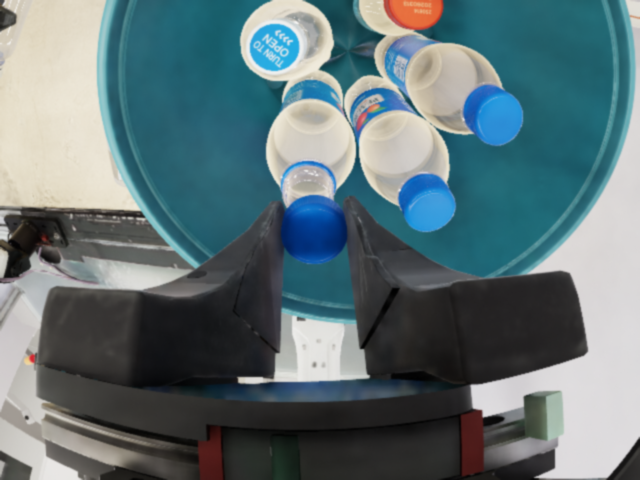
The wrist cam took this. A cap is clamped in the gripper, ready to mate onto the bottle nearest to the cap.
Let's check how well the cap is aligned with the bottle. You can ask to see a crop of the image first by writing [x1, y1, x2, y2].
[260, 160, 390, 290]
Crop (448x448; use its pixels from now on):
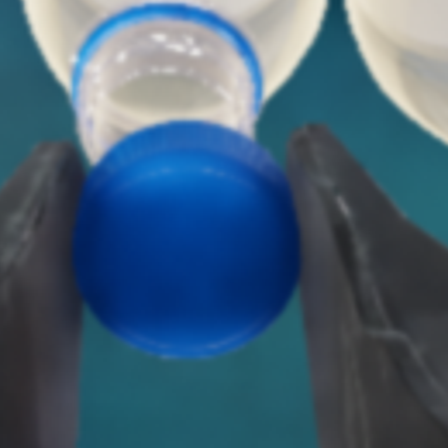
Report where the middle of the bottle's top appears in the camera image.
(164, 136)
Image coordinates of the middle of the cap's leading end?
(186, 223)
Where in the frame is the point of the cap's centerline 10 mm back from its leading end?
(187, 255)
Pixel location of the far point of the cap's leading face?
(183, 319)
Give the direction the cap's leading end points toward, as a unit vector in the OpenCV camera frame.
[-0.02, -0.46, 0.89]
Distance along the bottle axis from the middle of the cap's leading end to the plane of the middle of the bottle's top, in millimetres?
18.0 mm
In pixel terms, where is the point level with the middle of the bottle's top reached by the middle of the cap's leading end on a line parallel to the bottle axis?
(187, 150)
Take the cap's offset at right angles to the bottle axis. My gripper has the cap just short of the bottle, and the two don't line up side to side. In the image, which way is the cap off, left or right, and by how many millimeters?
Right, 3.5 mm
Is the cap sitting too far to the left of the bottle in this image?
No
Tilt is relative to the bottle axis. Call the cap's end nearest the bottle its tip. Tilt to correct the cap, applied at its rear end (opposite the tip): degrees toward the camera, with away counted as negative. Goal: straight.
-14°
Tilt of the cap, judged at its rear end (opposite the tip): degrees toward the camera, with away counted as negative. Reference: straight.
14°
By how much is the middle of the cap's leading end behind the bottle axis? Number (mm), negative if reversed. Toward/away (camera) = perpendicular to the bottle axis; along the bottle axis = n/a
2.4
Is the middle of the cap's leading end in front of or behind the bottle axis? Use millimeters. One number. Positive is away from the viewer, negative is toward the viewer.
2.4
